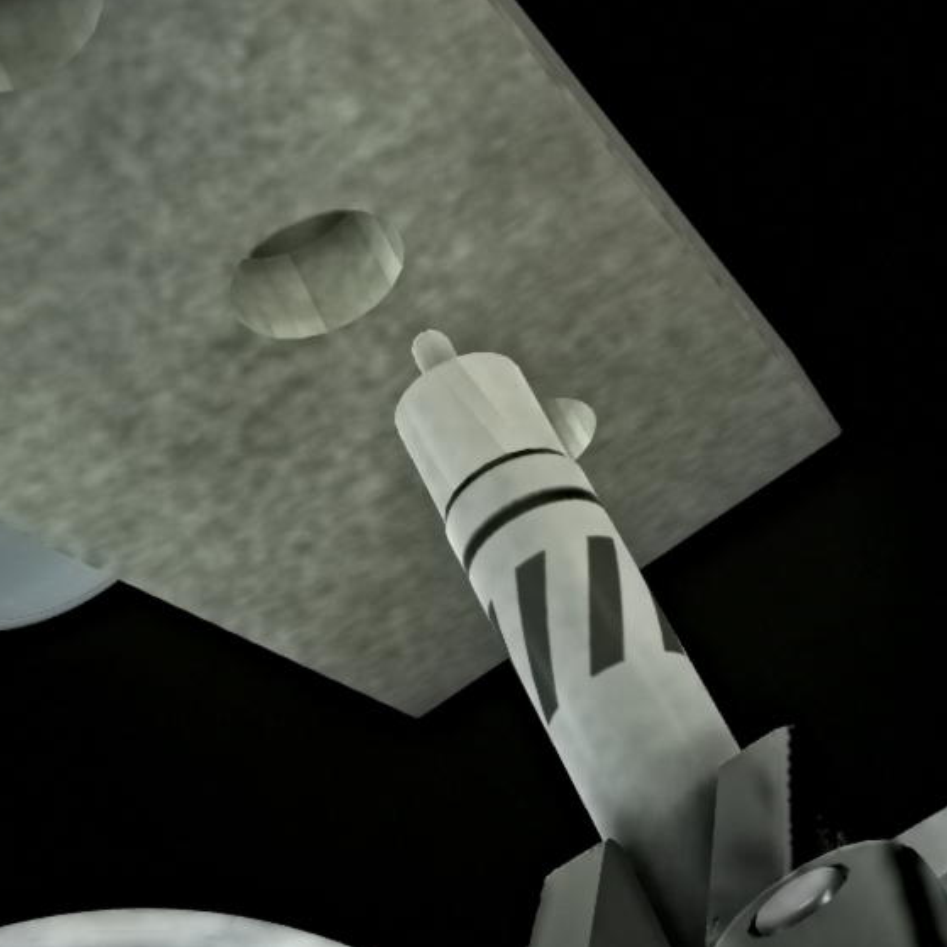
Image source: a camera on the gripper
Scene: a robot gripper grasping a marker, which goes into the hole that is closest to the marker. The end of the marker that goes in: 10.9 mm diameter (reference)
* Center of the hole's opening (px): [318, 276]
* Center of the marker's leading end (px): [424, 335]
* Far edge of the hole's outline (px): [345, 325]
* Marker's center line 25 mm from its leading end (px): [548, 565]
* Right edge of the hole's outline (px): [401, 236]
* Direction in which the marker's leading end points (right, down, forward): [-0.47, -0.76, 0.44]
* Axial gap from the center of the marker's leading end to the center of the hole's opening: 14 mm
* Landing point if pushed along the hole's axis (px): [360, 215]
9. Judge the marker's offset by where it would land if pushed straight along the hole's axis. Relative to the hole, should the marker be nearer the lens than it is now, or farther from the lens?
Farther
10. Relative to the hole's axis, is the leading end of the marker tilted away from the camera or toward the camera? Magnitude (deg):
2 degrees away
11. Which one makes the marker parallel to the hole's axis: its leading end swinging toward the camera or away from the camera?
Toward
